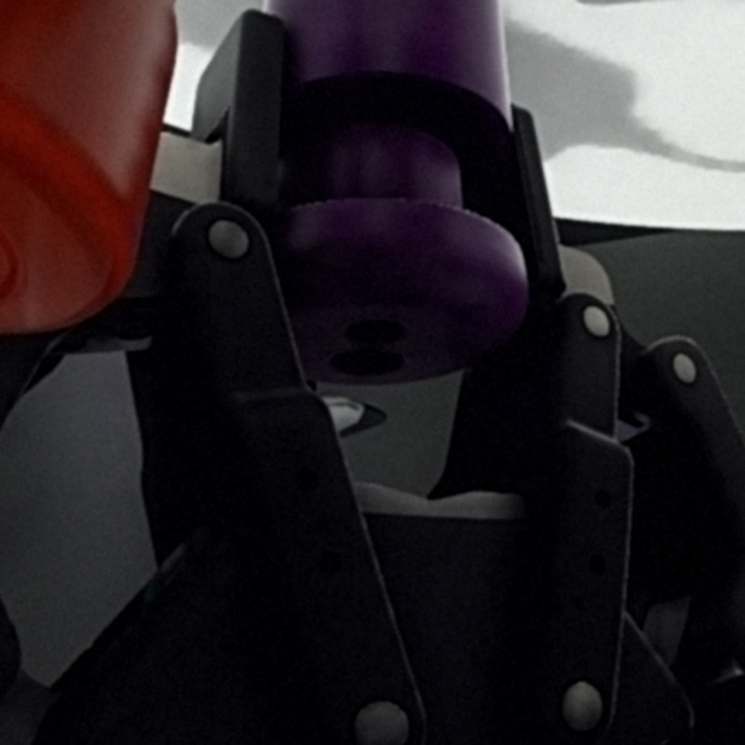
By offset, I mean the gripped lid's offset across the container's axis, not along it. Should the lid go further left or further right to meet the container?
right
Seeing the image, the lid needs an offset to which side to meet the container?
The right
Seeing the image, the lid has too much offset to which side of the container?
The left
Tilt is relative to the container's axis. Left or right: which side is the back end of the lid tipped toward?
Right
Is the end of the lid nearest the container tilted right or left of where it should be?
left
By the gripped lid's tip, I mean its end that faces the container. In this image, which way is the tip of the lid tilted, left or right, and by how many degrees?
Left, 2.3 degrees
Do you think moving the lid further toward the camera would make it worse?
No
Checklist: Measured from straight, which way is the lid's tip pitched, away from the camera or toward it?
The tip is pitched 3.4° away from the camera.
